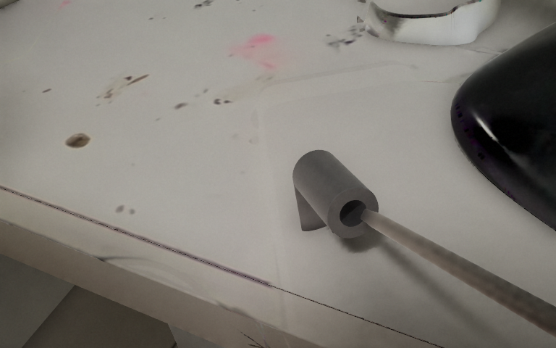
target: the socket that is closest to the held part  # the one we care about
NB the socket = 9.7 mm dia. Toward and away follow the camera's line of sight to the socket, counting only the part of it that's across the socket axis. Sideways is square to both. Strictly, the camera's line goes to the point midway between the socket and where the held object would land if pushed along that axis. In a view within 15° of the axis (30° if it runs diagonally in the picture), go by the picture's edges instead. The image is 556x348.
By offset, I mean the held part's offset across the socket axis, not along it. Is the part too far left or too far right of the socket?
right
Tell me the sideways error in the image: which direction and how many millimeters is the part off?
Right, 2.4 mm
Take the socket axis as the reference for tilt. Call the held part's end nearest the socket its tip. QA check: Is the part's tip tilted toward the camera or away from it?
The tip is tilted 13.5° away from the camera.
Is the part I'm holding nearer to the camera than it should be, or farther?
It's nearer than it should be.
